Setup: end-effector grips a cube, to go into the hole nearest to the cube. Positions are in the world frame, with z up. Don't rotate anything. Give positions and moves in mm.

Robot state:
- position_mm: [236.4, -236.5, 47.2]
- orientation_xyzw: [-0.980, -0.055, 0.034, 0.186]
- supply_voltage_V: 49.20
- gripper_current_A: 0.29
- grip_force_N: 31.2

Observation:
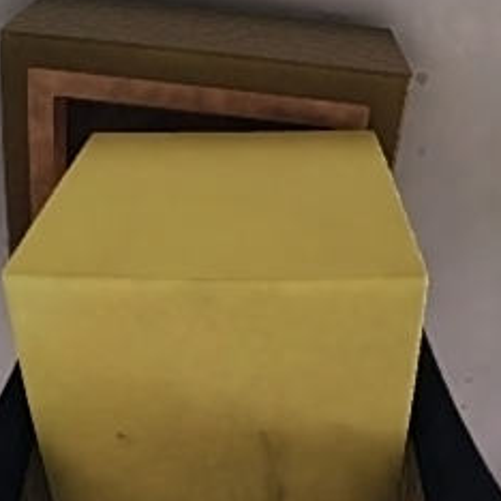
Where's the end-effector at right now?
[236.4, -236.5, 47.2]
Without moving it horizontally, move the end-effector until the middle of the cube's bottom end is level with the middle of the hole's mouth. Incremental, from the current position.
[0.0, 0.0, -3.2]
